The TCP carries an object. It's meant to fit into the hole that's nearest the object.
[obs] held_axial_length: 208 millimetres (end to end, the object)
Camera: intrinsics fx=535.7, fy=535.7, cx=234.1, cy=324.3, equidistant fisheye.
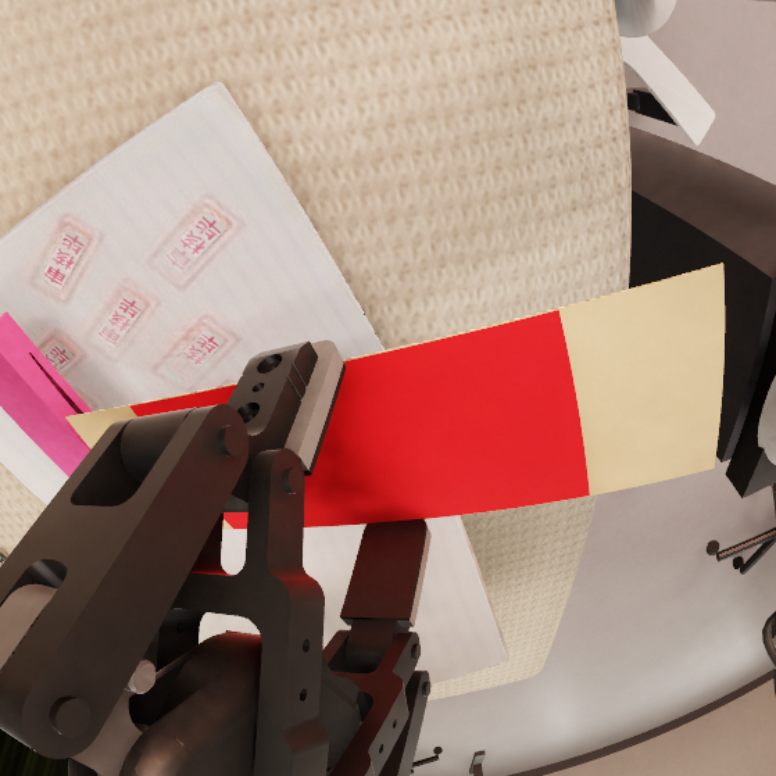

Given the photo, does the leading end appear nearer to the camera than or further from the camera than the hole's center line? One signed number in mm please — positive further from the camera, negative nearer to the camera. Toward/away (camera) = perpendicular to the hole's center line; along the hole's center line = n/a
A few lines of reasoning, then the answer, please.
Leading end at (118, 478), hole at (84, 417)
Gap along the axis ≈ 8.5 mm
Pushed straight in, it lands at (106, 479)
Its miss has a component of 13.0 px further from the camera
Scale that way ≈ 2.0 px/mm
Offset = 13.0 / 2.0 = 6.5 mm
Answer: 6.5
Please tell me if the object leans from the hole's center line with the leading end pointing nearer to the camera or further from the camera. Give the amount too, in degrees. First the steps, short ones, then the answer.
If it were straight, the object would be seen about 36° from end-on
It's seen about 42° from end-on
Its tail end leans 42 - 36 = 6° further from the camera, so its leading end points nearer to the camera
Answer: 6° nearer
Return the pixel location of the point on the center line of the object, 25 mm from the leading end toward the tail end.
(163, 476)
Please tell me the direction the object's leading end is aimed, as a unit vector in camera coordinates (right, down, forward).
[-0.80, 0.23, 0.55]
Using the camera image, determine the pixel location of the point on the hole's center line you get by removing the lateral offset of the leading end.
(95, 415)
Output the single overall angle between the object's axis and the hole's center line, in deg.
6
